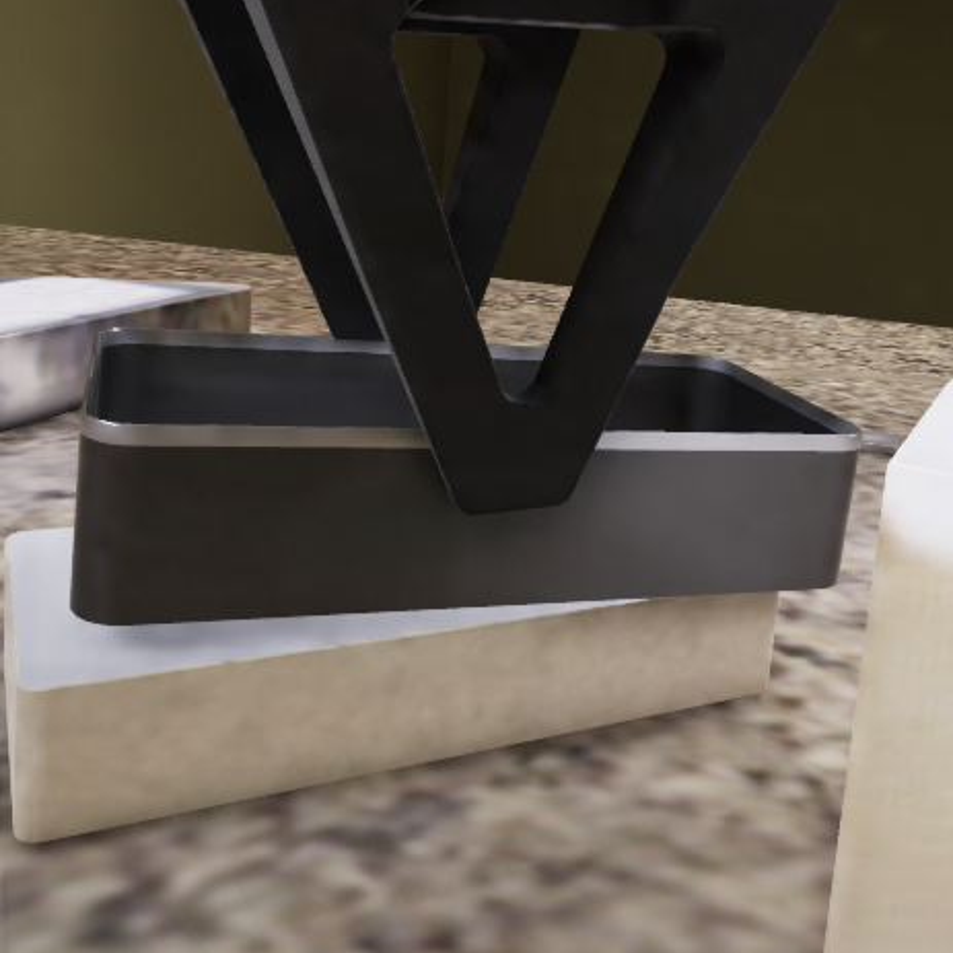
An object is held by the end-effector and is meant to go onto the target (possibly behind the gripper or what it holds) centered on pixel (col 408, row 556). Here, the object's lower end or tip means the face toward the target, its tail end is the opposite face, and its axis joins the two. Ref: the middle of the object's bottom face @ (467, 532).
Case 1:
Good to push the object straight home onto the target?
No. Tilt the object's tail end 2 deg left, pivoting on its lower end. Roll it 7 deg counterclockwise, as seen from its tail end. Shift the object 8.3 mm left and 2.9 mm toward the camera. Then guide it straight on.

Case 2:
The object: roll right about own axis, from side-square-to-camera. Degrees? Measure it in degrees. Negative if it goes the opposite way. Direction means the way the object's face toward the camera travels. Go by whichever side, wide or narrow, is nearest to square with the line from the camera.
+17
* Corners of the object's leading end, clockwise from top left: (87, 477), (701, 475), (853, 588), (65, 630)
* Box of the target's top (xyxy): [2, 480, 791, 695]
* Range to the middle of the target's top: 17.5 cm
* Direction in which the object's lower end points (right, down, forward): [-0.13, 0.98, 0.15]
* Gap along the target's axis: 3.0 mm
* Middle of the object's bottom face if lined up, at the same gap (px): (410, 537)
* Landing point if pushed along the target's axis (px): (465, 551)
